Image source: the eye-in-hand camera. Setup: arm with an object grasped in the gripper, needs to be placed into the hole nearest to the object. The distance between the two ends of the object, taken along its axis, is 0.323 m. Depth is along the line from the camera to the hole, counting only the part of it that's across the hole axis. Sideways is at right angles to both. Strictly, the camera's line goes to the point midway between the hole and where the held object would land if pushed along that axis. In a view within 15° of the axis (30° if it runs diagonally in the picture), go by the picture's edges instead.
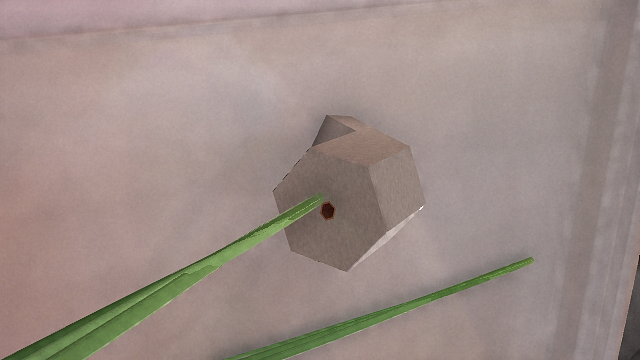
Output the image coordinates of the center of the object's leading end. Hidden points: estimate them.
[320, 197]

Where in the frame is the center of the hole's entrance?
[327, 210]

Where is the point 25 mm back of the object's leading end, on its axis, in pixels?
[287, 216]

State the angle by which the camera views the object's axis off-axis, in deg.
24

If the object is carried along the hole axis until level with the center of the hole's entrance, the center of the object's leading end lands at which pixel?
[321, 197]

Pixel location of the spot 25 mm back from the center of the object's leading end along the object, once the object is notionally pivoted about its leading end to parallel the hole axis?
[278, 218]

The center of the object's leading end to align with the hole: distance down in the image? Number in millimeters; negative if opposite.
4.5

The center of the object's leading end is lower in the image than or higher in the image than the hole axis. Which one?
Higher

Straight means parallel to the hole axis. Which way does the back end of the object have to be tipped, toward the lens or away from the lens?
Away from the lens

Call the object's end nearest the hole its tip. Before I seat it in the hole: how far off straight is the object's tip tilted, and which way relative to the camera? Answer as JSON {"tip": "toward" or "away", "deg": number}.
{"tip": "away", "deg": 6}
